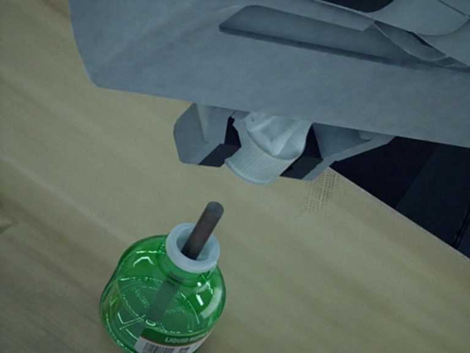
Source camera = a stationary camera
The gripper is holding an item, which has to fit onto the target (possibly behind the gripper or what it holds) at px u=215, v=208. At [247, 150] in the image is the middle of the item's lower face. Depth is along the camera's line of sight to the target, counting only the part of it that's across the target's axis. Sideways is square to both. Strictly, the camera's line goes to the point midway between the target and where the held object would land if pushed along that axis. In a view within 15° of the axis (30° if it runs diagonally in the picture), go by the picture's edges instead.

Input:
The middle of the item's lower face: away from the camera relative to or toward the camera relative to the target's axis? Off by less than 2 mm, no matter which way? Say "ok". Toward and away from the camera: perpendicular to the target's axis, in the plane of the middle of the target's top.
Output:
Toward
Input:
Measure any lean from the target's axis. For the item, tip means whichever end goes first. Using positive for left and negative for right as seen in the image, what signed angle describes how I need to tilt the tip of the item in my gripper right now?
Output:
-12.7°
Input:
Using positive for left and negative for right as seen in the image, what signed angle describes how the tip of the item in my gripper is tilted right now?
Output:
12.7°
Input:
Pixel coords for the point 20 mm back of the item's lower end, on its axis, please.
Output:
[278, 122]
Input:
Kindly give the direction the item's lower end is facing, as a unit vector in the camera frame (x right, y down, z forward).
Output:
[-0.54, 0.50, 0.68]
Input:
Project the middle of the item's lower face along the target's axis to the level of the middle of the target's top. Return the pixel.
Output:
[212, 212]
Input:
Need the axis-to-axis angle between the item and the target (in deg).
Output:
13.0 deg
